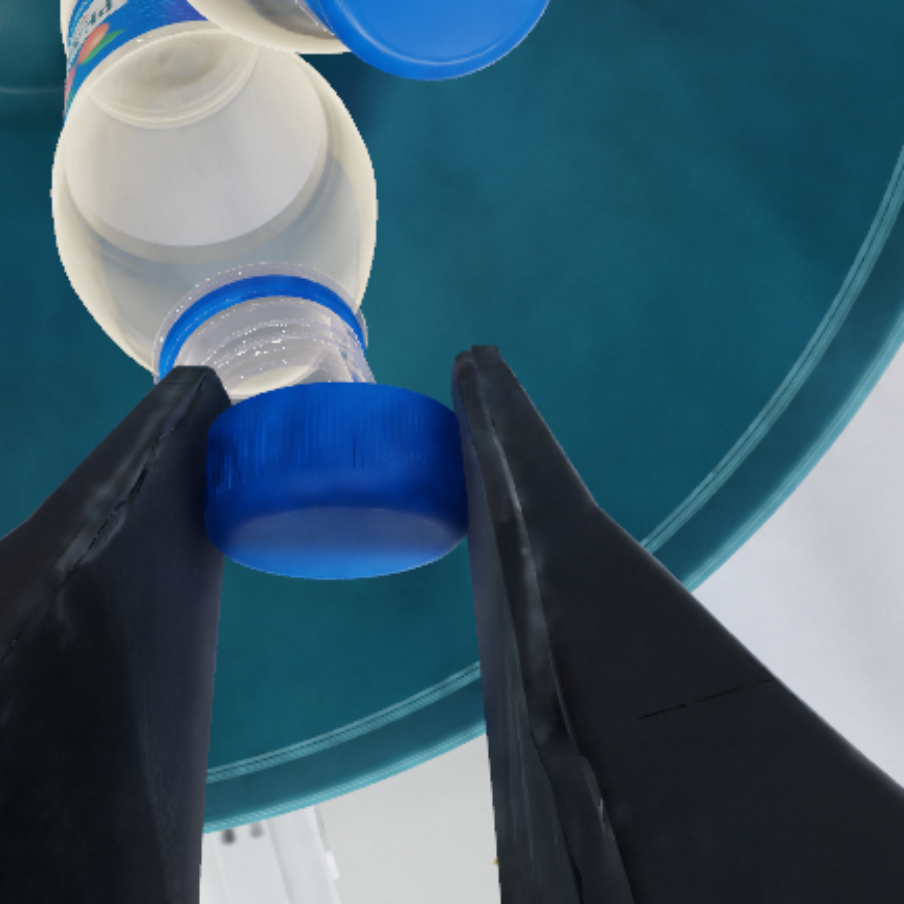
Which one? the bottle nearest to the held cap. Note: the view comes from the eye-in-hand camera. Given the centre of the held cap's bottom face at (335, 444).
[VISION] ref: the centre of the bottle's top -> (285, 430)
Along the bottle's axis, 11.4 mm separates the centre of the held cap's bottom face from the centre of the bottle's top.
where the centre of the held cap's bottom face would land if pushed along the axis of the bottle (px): (312, 383)
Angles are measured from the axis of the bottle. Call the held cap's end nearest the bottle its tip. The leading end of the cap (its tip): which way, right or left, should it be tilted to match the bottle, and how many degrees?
Left, 17°
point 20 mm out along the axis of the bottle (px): (324, 545)
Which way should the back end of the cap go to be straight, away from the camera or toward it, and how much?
Toward the camera, 15 degrees.
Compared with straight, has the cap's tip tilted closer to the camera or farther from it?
Closer to the camera.
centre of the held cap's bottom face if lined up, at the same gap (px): (306, 492)
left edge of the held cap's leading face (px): (211, 452)
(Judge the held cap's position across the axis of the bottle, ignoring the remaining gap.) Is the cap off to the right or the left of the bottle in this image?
The right
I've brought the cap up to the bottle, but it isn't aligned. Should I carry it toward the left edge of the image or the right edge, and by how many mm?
The left edge, 5.3 mm
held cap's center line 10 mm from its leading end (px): (337, 522)
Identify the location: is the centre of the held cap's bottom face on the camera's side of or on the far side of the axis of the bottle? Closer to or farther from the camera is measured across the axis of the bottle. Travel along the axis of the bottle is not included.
camera's side
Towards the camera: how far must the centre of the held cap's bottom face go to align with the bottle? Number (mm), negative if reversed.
-6.7
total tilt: 23 deg
